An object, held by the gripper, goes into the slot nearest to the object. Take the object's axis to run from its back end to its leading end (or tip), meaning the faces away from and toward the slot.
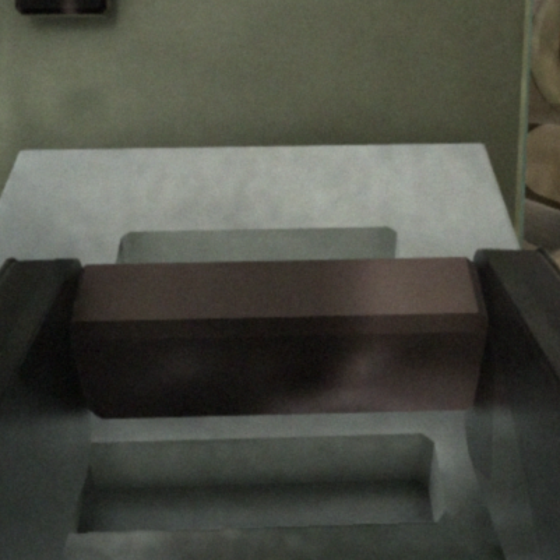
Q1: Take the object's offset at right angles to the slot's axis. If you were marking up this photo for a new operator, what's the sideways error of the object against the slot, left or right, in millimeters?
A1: Right, 3.5 mm
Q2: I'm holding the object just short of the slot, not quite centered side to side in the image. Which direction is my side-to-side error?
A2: Rightward.
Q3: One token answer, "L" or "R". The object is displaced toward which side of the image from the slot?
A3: R
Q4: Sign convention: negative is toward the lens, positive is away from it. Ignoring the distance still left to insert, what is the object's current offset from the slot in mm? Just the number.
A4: 1.5
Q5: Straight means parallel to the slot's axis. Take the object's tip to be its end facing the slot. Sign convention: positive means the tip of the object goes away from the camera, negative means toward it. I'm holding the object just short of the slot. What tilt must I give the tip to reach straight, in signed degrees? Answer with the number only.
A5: -5
